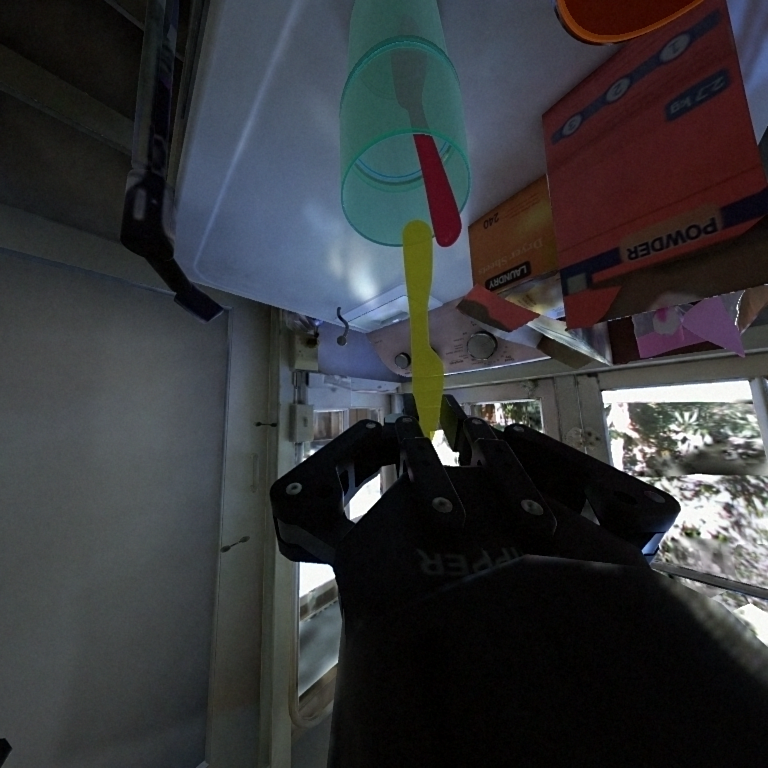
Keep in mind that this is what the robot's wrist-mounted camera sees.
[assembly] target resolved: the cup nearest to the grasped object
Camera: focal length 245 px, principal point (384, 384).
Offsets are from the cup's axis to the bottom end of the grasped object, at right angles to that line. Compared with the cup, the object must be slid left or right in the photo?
Left
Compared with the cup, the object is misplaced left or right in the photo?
Right
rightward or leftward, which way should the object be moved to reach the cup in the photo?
leftward
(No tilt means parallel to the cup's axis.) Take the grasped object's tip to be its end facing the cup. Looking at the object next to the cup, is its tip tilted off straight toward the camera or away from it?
Its tip is tilted off toward the camera.
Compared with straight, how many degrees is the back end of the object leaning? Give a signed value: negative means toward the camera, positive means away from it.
+5°
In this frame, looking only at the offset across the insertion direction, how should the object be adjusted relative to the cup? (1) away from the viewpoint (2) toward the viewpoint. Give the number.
2
